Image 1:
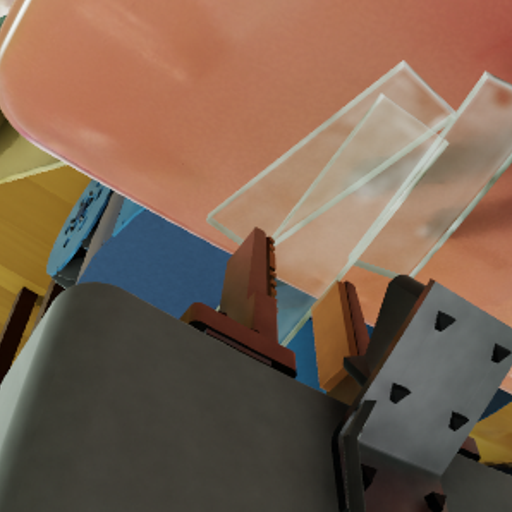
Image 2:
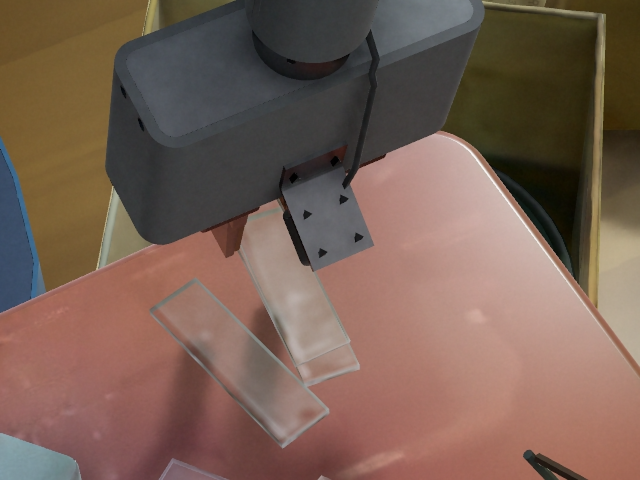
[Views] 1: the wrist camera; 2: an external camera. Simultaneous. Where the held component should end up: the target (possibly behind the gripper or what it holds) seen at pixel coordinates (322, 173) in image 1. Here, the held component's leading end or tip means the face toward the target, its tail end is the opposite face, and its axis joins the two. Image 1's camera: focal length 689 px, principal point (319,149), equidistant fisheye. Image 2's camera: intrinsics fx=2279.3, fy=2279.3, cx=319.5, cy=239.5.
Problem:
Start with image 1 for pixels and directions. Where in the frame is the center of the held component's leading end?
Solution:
(322,234)

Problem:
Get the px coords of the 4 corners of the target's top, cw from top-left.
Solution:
(205,221), (404,65), (458,118), (259,258)

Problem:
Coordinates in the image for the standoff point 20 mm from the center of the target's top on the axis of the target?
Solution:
(320,215)

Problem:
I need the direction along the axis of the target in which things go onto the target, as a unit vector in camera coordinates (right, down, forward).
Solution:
[0.03, -0.61, 0.79]

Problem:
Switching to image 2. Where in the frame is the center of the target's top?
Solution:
(293,291)

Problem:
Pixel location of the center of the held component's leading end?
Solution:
(274,259)

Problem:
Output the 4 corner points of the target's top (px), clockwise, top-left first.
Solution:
(230,222), (284,204), (360,364), (303,384)

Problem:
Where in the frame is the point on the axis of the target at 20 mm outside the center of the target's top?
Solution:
(291,264)

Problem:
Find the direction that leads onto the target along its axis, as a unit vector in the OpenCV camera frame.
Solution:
[0.03, 0.59, 0.81]

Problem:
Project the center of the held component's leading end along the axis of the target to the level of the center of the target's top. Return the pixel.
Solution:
(276,286)

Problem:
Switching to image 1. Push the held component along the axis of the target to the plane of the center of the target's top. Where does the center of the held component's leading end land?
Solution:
(324,192)

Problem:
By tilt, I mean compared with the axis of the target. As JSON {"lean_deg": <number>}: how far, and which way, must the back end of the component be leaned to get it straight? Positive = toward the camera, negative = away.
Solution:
{"lean_deg": -18.8}

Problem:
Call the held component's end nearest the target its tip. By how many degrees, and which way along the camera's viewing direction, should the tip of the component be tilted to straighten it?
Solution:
18.8° toward the camera

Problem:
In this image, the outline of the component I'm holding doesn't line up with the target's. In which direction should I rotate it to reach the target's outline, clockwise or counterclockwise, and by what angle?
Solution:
Clockwise, 6.9°.

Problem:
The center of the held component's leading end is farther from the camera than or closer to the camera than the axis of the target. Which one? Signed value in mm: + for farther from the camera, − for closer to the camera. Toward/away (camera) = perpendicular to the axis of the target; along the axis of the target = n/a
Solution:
7.9

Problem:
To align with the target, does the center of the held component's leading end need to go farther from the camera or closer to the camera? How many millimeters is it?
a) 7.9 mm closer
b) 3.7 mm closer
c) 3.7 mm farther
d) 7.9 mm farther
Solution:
a

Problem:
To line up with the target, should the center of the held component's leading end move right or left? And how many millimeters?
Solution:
0.8 mm left

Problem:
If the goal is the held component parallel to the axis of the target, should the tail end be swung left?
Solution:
yes

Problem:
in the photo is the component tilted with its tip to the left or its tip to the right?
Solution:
left

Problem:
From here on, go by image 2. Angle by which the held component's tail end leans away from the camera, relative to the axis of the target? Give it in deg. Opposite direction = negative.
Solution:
-18.9
